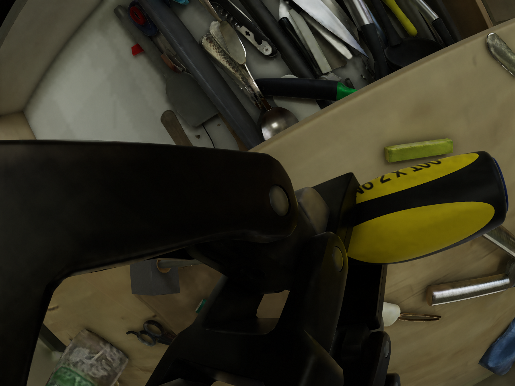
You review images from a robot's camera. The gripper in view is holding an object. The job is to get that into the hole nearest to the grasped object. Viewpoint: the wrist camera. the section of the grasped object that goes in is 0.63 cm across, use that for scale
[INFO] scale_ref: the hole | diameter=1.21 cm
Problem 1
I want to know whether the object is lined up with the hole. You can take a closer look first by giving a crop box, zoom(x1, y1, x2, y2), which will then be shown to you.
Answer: zoom(120, 220, 220, 320)
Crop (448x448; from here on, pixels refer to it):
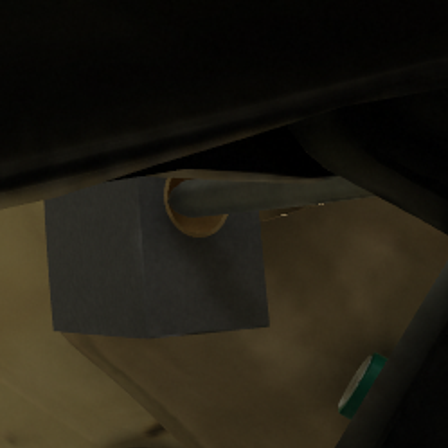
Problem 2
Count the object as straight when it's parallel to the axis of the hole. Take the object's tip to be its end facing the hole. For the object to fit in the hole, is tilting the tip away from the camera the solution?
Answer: No
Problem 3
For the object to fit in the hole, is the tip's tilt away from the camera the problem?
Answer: Yes
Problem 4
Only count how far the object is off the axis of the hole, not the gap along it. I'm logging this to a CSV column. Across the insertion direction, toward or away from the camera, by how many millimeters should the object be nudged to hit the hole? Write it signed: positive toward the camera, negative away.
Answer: -6
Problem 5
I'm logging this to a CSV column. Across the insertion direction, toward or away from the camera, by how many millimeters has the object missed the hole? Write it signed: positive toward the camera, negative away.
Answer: 6
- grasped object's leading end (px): [171, 201]
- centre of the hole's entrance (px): [197, 198]
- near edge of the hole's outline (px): [168, 201]
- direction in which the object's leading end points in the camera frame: [-0.73, 0.28, 0.62]
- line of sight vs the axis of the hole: 34°
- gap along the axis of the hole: 2 mm
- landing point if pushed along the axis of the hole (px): [166, 201]
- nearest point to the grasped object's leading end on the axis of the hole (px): [202, 197]
